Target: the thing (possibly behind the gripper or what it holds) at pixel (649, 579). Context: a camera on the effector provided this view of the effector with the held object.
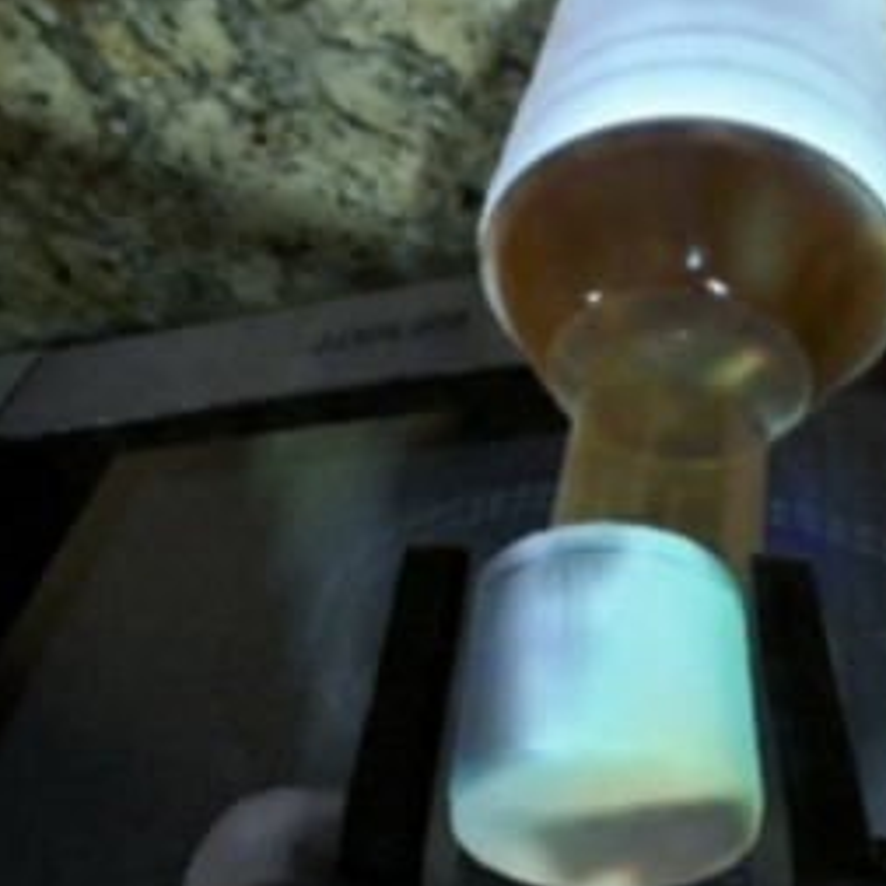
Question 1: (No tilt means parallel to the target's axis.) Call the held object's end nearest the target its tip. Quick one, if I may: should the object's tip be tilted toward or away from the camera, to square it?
Toward
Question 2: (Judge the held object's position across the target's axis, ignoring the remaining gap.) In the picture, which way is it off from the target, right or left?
left
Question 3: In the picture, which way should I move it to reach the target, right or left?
right
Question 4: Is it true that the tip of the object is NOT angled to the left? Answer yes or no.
no
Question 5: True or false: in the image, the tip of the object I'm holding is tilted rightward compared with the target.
False
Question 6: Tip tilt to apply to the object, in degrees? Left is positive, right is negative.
-7°
